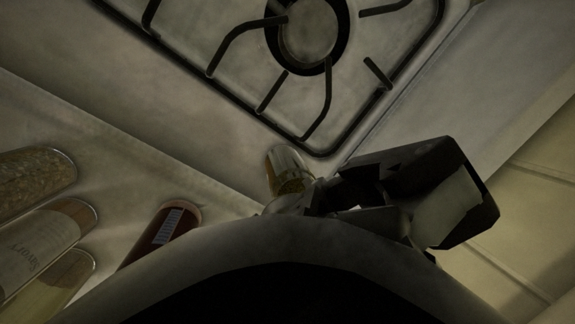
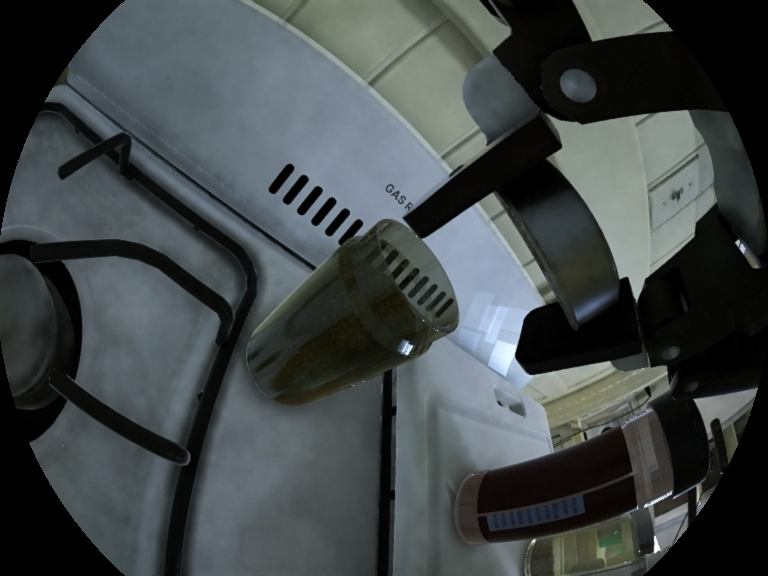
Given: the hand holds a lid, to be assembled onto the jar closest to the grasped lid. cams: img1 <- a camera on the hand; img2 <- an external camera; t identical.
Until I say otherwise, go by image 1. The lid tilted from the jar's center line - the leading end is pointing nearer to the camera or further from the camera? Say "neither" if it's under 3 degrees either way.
neither
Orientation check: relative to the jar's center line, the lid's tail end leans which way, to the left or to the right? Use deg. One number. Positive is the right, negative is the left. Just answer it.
0
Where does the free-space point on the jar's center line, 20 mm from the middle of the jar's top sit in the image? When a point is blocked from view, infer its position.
[303, 209]
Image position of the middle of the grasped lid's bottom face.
[291, 219]
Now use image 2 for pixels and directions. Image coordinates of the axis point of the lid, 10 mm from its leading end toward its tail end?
[563, 232]
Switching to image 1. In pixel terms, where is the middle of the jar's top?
[297, 196]
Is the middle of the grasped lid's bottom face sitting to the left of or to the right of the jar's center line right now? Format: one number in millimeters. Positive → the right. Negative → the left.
-11
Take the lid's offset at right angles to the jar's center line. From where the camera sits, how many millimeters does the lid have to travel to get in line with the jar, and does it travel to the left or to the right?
11 mm, to the right
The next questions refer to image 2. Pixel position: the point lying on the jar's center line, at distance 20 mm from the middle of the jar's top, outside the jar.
[477, 235]
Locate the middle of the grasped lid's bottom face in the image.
[532, 252]
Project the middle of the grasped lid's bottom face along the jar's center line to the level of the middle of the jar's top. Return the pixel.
[440, 307]
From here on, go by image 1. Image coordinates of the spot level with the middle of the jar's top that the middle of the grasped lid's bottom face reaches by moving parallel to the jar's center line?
[284, 197]
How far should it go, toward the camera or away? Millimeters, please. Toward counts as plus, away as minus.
-4 mm
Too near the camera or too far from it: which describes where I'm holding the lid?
Too near the camera.
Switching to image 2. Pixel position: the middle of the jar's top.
[422, 271]
